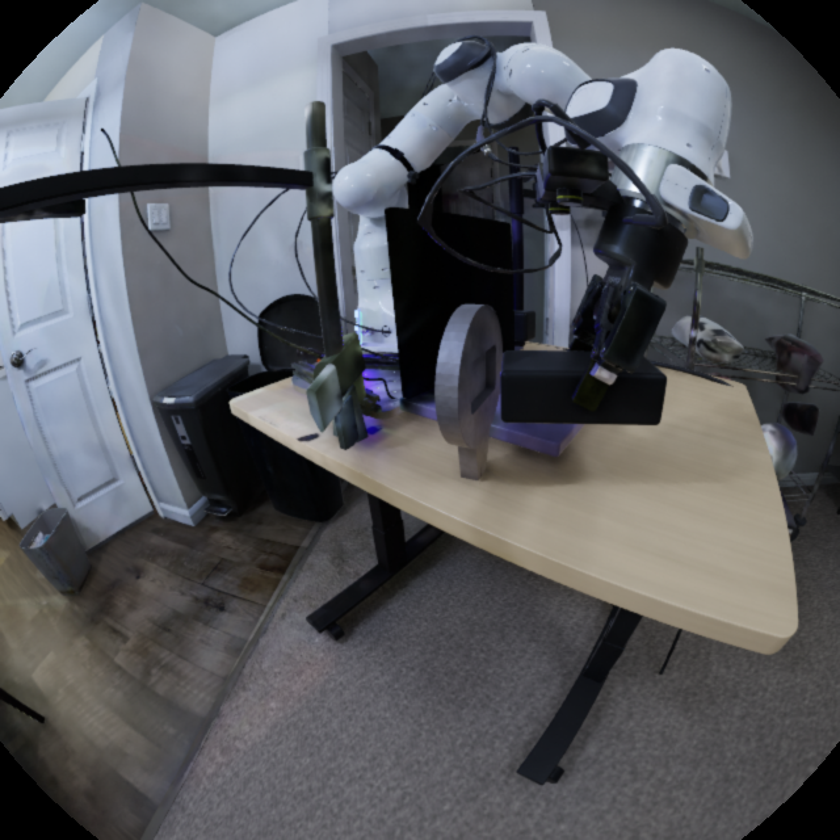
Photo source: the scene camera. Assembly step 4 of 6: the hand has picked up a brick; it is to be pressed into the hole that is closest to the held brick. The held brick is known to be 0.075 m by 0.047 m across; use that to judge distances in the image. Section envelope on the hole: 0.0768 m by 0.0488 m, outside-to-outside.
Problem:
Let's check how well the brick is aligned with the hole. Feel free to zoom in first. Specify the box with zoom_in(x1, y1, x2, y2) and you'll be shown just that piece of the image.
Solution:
zoom_in(400, 210, 730, 540)
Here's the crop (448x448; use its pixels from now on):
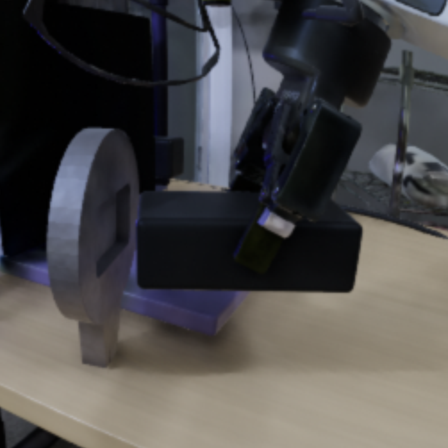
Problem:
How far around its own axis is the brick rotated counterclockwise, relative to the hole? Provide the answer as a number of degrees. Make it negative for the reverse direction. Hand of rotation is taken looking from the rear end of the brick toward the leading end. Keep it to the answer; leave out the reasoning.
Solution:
0
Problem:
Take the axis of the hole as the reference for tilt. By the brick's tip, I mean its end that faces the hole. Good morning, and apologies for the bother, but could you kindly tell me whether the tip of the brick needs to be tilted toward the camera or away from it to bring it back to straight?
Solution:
Away
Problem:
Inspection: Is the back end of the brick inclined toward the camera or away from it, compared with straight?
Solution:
The back end is inclined 11° away from the camera.
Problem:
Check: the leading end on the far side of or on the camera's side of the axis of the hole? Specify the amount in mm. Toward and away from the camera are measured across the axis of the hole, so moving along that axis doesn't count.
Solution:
Can't tell exactly from this view: somewhere between 21.0 mm to the camera's side and 2.0 mm to the camera's side. I'd look again from closer, or from another side.
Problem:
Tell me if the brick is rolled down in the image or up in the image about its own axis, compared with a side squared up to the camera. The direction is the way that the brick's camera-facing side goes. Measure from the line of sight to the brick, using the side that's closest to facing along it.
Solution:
down
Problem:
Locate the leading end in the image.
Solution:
(138, 236)
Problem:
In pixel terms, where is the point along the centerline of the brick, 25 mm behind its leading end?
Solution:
(175, 236)
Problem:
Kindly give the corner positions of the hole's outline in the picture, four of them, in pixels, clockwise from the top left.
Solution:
(96, 208), (130, 181), (129, 242), (96, 280)
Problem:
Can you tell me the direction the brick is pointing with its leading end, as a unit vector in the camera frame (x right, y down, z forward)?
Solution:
[-0.96, -0.02, 0.26]
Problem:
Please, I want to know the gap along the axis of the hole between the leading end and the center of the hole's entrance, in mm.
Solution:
18.8
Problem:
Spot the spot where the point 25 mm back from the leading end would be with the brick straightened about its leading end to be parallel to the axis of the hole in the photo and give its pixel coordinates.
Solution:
(174, 241)
